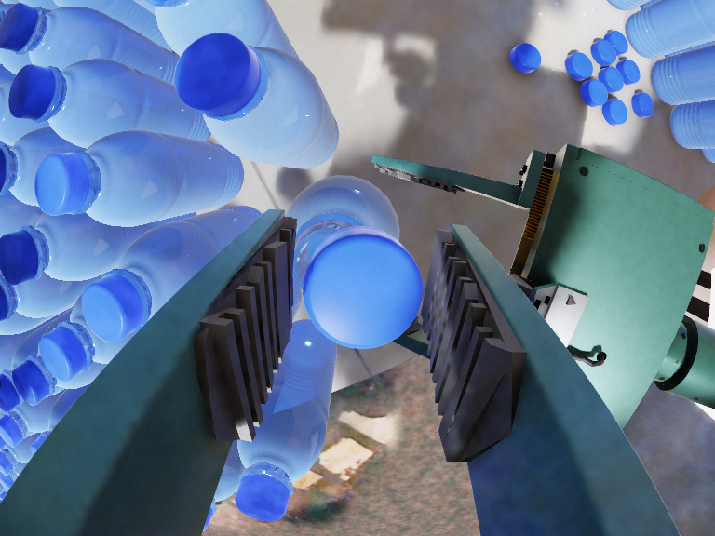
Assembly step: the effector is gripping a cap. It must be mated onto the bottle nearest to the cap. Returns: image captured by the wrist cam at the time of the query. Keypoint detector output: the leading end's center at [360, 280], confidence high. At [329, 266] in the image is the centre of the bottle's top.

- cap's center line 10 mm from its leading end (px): [363, 291]
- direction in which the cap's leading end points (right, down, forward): [-0.05, -0.21, 0.98]
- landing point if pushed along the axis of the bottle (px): [360, 265]
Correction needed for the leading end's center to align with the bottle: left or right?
left
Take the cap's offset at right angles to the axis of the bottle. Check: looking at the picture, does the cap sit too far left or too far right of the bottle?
Too far right
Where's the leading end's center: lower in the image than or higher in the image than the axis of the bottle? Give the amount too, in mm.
0.4 mm higher
